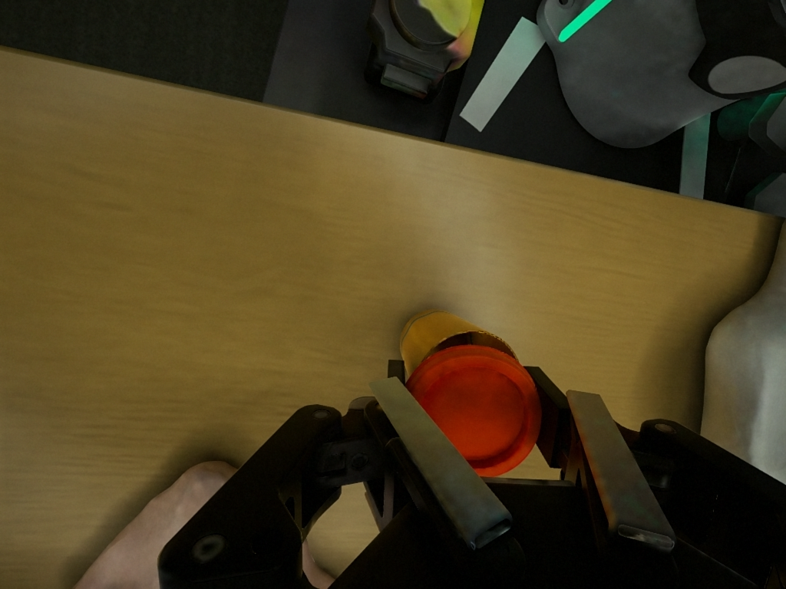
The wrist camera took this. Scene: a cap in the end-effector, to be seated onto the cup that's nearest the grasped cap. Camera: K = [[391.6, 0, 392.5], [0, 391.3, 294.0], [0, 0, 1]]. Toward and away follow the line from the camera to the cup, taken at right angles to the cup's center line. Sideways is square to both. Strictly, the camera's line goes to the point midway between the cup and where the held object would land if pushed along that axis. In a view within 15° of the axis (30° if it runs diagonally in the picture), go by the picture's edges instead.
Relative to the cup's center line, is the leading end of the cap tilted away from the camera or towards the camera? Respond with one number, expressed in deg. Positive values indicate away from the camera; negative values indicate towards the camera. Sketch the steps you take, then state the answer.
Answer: Leading end at (469, 409)
10 mm back along its center line: (475, 423)
If it were straight, that would be at (480, 421)
The difference has a component of 2.3 px towards the camera
At about 2.47 px/mm, that's 2.3 / 2.47 = 0.9 mm
Its rear end leans asin(0.9 / 10) = 5° that way, so its leading end points away from the camera
=> +5

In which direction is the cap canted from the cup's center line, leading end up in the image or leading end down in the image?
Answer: Up
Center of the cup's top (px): (470, 384)
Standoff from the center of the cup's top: 7.2 mm
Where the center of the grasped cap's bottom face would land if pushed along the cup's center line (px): (461, 402)
